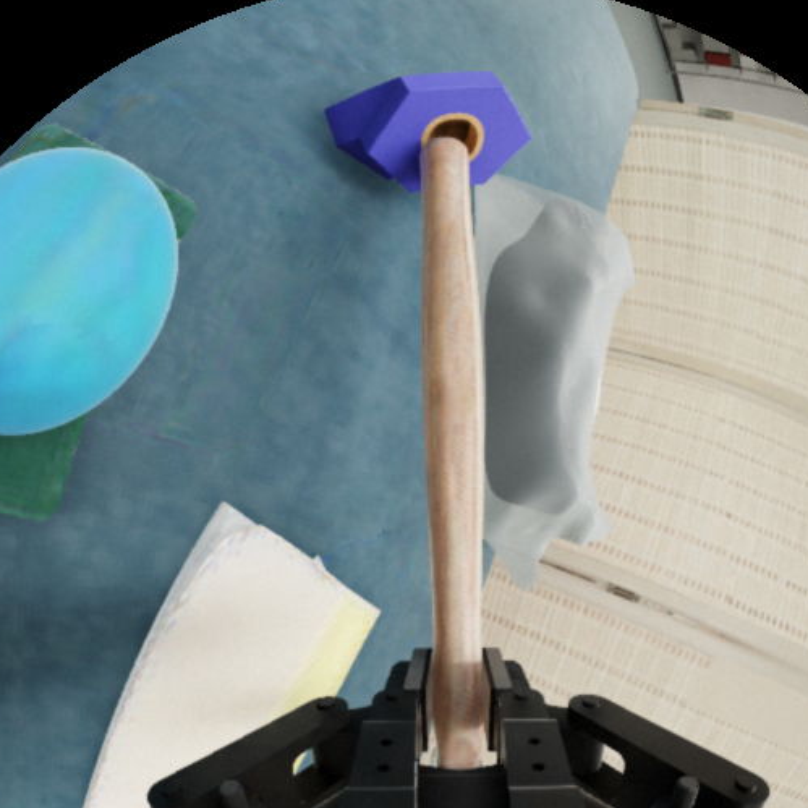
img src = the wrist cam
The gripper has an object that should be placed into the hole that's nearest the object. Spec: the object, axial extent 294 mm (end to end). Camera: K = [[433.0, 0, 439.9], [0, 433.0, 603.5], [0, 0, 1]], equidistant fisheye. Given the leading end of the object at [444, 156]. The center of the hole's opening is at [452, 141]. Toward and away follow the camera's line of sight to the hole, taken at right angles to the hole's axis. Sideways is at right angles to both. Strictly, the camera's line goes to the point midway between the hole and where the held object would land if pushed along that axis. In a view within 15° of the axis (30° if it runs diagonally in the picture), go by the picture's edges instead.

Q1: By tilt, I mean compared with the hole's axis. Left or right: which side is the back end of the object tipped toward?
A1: Left
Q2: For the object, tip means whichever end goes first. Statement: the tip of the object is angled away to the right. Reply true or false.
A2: true
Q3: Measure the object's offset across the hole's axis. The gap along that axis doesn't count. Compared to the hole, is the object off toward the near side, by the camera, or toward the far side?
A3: Toward the far side, 5 mm.
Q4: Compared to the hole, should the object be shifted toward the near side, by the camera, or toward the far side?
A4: Toward the near side, 5 mm.
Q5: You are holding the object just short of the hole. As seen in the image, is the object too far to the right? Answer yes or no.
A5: No
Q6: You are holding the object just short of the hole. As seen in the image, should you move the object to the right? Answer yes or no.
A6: Yes
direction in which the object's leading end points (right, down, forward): [-0.02, -0.99, -0.14]
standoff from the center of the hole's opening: 2 mm
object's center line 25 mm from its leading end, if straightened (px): [460, 186]
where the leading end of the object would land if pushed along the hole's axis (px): [442, 153]
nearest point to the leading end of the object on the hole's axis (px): [454, 144]
